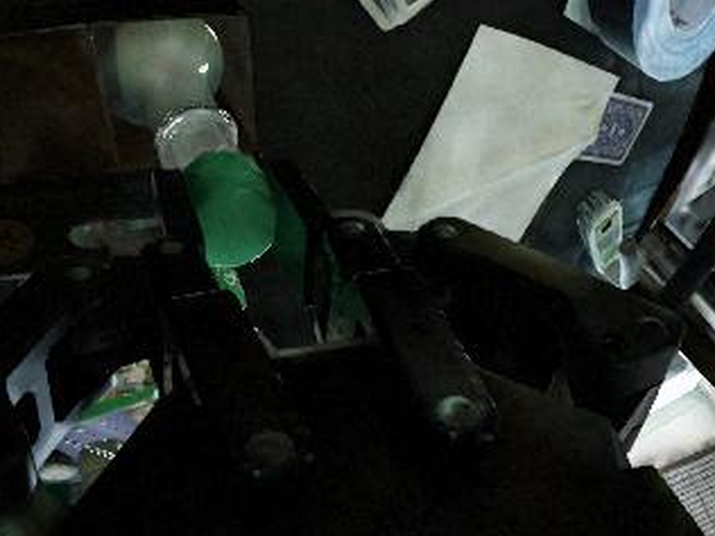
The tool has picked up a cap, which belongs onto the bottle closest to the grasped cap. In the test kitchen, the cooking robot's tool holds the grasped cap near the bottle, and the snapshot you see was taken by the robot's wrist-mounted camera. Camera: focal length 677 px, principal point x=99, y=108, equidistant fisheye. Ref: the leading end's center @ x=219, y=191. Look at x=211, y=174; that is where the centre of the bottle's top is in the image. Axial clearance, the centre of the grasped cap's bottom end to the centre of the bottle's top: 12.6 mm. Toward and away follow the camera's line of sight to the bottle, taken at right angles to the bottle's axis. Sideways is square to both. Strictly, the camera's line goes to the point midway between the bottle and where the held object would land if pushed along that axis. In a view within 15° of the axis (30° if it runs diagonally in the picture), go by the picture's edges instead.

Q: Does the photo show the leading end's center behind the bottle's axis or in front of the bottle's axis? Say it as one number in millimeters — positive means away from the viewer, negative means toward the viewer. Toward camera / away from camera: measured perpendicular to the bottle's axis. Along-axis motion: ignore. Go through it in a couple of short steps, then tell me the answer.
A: Leading end at x=219, y=191, bottle at x=211, y=174
Gap along the axis ≈ 12.6 mm
Pushed straight on, it lands at x=206, y=164
Its miss has a component of 10.9 px toward the viewer
Scale that way ≈ 2.69 px/mm
Offset = 10.9 / 2.69 = 4.1 mm
Final answer: -4.1

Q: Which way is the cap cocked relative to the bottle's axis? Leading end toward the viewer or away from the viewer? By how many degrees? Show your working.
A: Leading end at x=219, y=191
10 mm back along its center line: x=226, y=212
If it were straight, that would be at x=230, y=214
The difference has a component of 3.4 px toward the viewer
At about 2.79 px/mm, that's 3.4 / 2.79 = 1.2 mm
Its back end leans asin(1.2 / 10) = 7° that way, so its leading end points away from the viewer
Final answer: 7 degrees away
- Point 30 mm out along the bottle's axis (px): x=243, y=242
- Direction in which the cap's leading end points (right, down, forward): [-0.03, -0.43, 0.90]
